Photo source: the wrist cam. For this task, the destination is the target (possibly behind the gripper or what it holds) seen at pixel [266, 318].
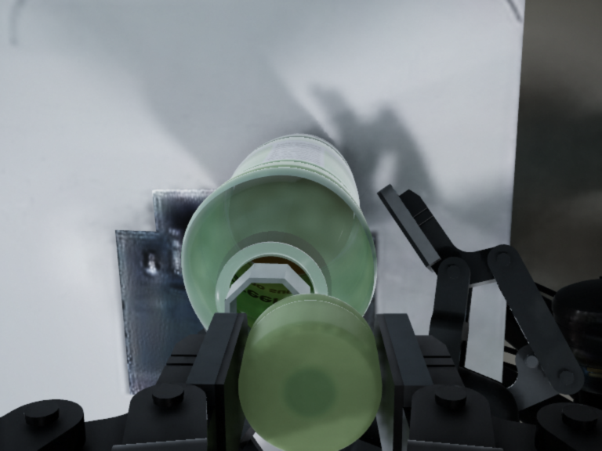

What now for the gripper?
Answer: Shift the grasped part 11.8 mm left and 4.0 mm to the far side. Then guide it straight on.
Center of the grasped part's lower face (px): (311, 356)
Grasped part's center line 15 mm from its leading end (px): (310, 386)
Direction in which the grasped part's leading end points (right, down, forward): [0.03, -0.22, 0.98]
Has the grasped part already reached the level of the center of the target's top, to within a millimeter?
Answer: No
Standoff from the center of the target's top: 31.2 mm
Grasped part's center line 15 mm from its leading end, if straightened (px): (309, 385)
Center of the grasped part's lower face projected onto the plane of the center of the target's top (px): (313, 310)
